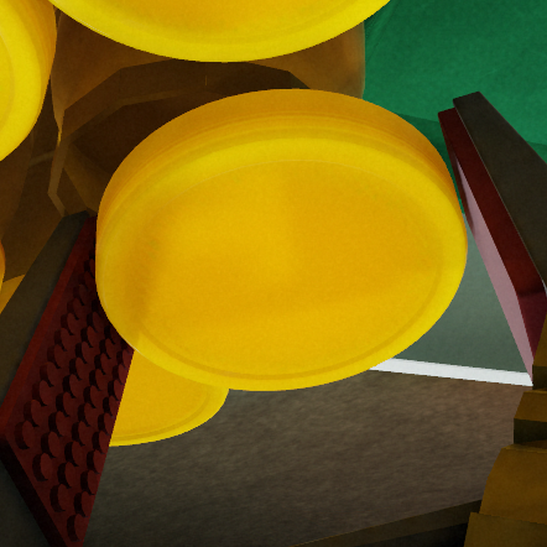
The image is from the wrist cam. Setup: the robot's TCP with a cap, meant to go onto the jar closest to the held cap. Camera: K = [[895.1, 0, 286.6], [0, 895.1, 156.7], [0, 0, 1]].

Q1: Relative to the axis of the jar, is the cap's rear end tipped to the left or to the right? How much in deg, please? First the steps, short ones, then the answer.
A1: Leading end at (279, 234)
10 mm back along its center line: (284, 280)
If it were straight, that would be at (281, 286)
The difference has a component of 2.8 px to the right
At about 6.39 px/mm, that's 2.8 / 6.39 = 0.4 mm
Its rear end leans asin(0.4 / 10) = 2° that way, so its leading end points to the left
Final answer: Right, 2°
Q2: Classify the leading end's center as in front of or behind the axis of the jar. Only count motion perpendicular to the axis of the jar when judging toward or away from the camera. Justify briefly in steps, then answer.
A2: Leading end at (279, 234), jar at (203, 195)
Gap along the axis ≈ 9.6 mm
Pushed straight on, it lands at (276, 189)
Its miss has a component of 4.0 px toward the viewer
Scale that way ≈ 3.63 px/mm
Offset = 4.0 / 3.63 = 1.1 mm
Final answer: In front
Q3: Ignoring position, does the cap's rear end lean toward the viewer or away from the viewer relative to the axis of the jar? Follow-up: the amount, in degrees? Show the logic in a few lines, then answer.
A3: If it were straight, the cap would be seen about 54° from end-on
It's seen about 45° from end-on
Its rear end leans 54 - 45 = 9° toward the viewer, so its leading end points away from the viewer
Final answer: Toward, 9°
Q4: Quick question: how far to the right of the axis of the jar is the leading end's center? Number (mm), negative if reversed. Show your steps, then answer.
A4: Leading end at (279, 234), jar at (203, 195)
Gap along the axis ≈ 9.6 mm
Pushed straight on, it lands at (276, 189)
Its miss has a component of 72.8 px to the right
Scale that way ≈ 5.84 px/mm
Offset = 72.8 / 5.84 = 12.5 mm
Final answer: +12.5
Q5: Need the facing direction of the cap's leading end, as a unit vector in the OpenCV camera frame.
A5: [-0.10, -0.64, 0.76]
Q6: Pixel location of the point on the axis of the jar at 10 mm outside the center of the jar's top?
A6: (203, 243)
